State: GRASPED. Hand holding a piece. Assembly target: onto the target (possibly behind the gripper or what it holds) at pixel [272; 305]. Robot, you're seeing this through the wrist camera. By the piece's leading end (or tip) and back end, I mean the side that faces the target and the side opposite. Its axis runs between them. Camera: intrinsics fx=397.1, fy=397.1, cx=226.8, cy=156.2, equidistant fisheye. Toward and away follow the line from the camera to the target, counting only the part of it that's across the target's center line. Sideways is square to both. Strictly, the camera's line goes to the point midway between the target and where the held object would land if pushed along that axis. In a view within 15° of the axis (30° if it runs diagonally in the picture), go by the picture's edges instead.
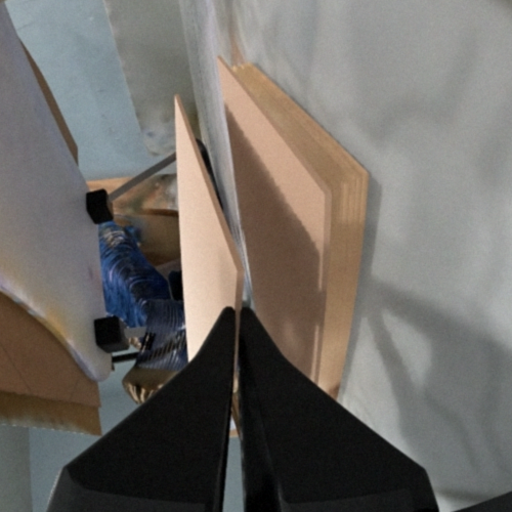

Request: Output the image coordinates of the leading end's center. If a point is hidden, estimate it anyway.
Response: (202, 347)
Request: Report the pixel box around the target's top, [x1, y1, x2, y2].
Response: [214, 49, 321, 461]
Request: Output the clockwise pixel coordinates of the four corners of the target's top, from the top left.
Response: (214, 49), (321, 195), (305, 461), (259, 332)
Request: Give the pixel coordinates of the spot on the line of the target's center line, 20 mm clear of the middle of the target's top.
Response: (239, 314)
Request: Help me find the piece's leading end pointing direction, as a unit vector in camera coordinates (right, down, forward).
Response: [0.97, -0.08, 0.21]
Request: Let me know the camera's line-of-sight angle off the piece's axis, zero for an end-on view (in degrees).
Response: 85 degrees
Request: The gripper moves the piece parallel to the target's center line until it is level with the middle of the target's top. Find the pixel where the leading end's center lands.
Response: (277, 327)
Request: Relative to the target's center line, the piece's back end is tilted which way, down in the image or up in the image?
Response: up
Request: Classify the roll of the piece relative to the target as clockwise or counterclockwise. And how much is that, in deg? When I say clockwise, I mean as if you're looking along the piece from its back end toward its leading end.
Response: counterclockwise, 1 degree
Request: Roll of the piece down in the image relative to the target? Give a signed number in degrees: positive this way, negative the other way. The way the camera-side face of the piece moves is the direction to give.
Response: -1
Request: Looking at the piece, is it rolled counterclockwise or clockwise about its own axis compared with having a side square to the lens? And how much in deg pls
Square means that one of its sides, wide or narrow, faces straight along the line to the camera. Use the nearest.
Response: counterclockwise, 33 degrees
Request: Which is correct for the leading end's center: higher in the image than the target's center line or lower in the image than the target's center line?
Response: lower
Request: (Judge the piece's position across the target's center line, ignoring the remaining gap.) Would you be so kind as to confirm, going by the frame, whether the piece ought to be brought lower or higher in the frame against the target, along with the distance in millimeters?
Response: Higher, 13.6 mm
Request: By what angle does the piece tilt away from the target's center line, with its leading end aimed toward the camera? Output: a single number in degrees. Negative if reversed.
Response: -9
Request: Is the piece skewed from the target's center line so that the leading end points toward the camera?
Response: no
